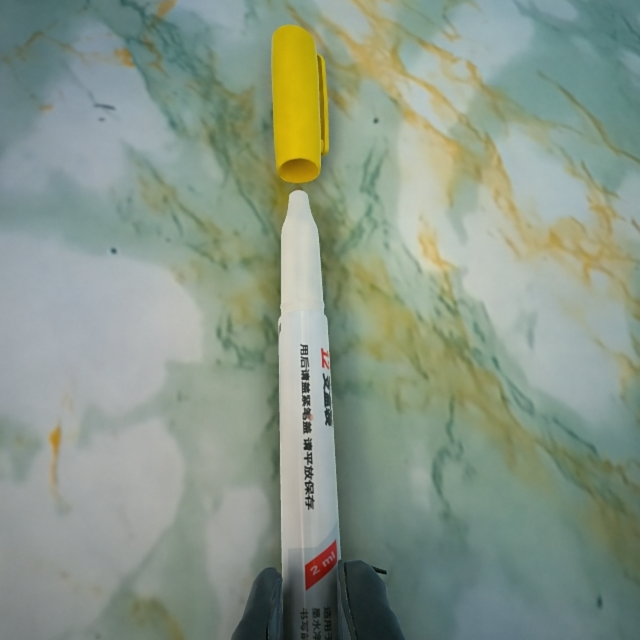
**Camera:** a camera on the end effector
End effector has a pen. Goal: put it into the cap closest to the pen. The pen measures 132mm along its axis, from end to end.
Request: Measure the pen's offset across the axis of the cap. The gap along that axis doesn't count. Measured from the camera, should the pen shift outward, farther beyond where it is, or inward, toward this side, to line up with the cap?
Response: Outward
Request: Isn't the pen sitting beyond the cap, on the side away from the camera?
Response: No
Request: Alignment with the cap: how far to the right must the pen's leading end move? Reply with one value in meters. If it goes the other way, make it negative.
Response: 0.0003
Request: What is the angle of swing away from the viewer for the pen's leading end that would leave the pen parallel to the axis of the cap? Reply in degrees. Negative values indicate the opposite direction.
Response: -1
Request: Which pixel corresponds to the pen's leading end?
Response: [298, 186]
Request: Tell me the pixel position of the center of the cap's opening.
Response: [298, 171]
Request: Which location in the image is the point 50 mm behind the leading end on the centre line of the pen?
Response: [305, 402]
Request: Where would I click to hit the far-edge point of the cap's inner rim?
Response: [299, 182]
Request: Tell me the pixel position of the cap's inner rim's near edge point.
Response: [298, 159]
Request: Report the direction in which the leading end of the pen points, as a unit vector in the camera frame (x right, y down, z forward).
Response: [-0.04, -0.92, 0.38]
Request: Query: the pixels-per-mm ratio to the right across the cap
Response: 4.1
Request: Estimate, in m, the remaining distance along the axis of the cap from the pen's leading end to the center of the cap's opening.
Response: 0.0085 m
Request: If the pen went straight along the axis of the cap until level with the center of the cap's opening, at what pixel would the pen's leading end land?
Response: [297, 155]
